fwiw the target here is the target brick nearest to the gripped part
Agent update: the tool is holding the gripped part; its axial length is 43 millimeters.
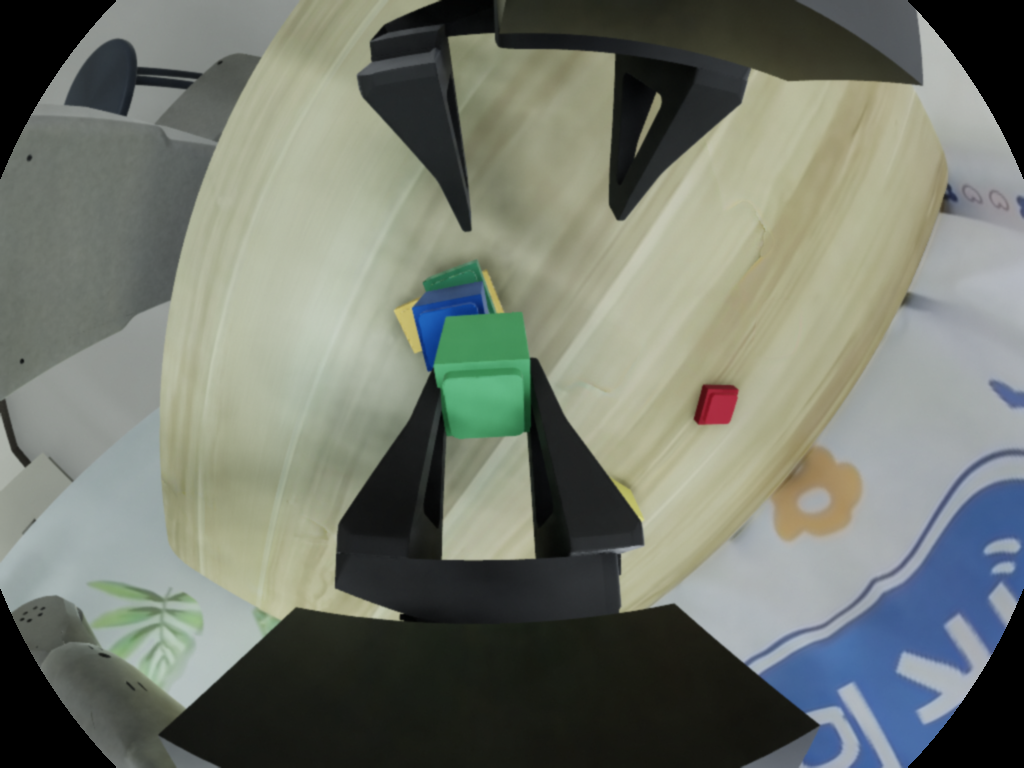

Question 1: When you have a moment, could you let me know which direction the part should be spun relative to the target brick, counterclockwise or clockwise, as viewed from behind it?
Counterclockwise

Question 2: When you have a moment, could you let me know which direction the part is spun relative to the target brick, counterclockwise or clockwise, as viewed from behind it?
Clockwise

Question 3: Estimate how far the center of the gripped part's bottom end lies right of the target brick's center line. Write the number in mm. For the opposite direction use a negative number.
+15.5

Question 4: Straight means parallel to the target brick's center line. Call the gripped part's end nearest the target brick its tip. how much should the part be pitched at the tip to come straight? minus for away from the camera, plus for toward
-10.4°

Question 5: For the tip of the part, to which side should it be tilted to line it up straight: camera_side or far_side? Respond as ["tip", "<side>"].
["tip", "far_side"]

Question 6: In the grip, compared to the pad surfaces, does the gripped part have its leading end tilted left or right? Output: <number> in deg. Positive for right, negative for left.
+0.8

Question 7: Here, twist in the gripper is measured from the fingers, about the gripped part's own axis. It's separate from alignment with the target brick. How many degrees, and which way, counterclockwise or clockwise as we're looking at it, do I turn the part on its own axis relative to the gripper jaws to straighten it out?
4.4 degrees clockwise

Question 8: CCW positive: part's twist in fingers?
+4.4°

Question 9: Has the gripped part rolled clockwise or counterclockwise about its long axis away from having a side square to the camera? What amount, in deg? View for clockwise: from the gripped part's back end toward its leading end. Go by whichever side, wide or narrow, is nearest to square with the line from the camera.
5.7° counterclockwise

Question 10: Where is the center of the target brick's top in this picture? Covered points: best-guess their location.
[452, 337]

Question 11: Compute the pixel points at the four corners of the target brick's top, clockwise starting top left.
[416, 314], [476, 302], [487, 360], [429, 370]

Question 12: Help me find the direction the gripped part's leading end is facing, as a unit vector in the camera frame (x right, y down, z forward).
[-0.04, -0.57, 0.82]

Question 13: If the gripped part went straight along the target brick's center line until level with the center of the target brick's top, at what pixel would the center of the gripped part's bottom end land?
[486, 343]

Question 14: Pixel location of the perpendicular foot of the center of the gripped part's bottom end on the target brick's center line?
[451, 340]

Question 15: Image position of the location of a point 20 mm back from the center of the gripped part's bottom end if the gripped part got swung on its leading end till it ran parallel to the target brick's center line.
[486, 363]
